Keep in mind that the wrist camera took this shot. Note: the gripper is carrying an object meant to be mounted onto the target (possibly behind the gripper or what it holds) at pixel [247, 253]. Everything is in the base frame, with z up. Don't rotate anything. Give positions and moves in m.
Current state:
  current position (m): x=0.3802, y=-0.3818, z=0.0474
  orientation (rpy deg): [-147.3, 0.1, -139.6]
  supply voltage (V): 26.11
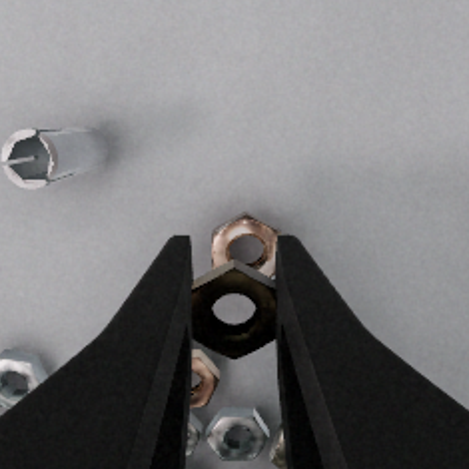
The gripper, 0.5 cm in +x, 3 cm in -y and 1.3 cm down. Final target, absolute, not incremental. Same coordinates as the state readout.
x=0.3852, y=-0.4118, z=0.0344

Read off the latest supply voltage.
26.11 V
